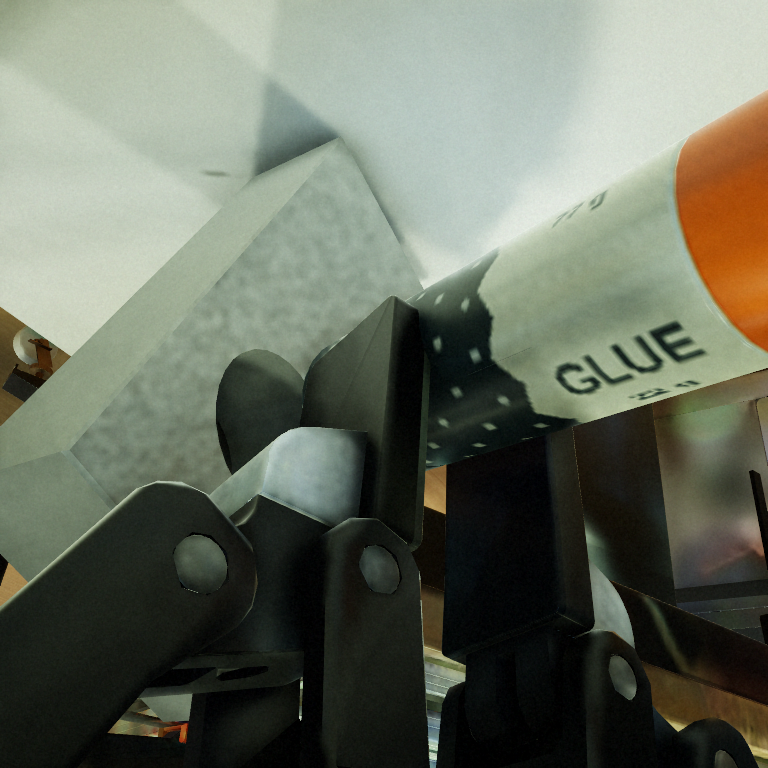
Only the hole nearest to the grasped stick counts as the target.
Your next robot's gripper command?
Swing the grasped stick's tail end 6 deg toward the bottom of the picture and 23 deg away from the viewer, pivoting on its leading end. Then slide it straight in.

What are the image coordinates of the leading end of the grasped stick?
[365, 410]

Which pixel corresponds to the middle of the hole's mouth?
[275, 432]

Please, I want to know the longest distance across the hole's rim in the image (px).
172 px

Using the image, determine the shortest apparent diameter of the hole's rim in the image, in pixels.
104 px

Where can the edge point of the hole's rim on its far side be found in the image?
[322, 419]

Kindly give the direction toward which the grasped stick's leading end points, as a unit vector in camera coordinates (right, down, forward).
[-0.57, 0.28, 0.78]

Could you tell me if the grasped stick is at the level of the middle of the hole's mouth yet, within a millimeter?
No

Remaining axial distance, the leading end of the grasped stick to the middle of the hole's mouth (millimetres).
19 mm

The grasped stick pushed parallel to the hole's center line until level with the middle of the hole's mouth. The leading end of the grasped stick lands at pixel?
[280, 433]

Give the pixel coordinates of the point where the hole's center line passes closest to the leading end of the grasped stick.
[361, 409]
